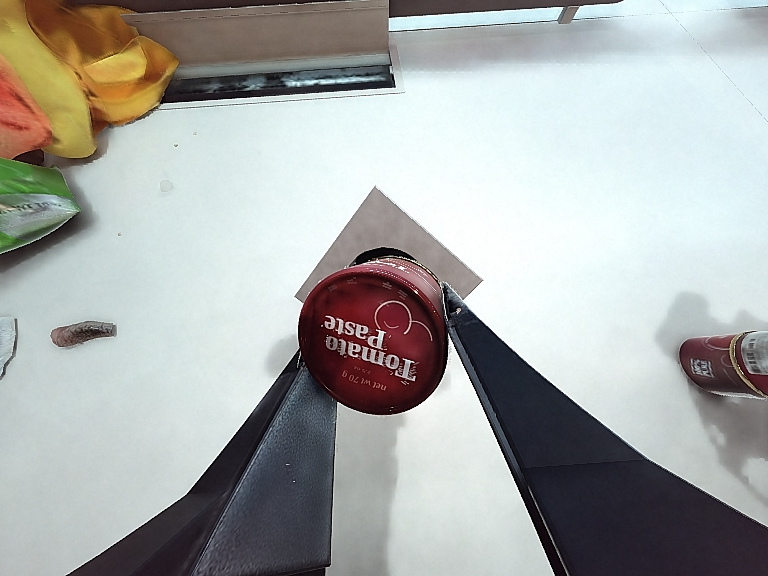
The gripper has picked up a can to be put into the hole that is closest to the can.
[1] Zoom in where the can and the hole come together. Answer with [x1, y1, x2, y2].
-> [300, 140, 540, 380]
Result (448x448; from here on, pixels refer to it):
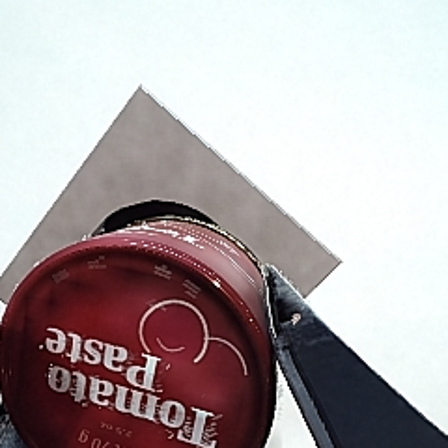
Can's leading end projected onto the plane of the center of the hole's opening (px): [178, 276]
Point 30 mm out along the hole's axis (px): [151, 314]
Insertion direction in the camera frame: [0.09, -0.30, 0.95]
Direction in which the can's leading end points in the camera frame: [0.26, -0.20, 0.95]
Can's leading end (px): [171, 320]

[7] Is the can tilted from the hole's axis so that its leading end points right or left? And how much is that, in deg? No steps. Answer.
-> Right, 10.5°

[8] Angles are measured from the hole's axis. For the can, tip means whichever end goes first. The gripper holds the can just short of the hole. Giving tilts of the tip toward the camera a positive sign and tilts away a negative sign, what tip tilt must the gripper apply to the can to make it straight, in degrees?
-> +3.6°

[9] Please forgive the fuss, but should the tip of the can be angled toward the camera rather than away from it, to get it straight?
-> Yes
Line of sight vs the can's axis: 21.8°
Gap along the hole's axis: 38.8 mm
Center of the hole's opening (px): [160, 281]

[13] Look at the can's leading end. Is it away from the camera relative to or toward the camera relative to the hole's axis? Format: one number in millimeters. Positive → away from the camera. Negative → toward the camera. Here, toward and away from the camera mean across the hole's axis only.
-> -3.1

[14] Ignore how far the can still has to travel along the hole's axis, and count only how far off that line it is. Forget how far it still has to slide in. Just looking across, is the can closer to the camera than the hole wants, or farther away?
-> closer
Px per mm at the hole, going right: 2.9
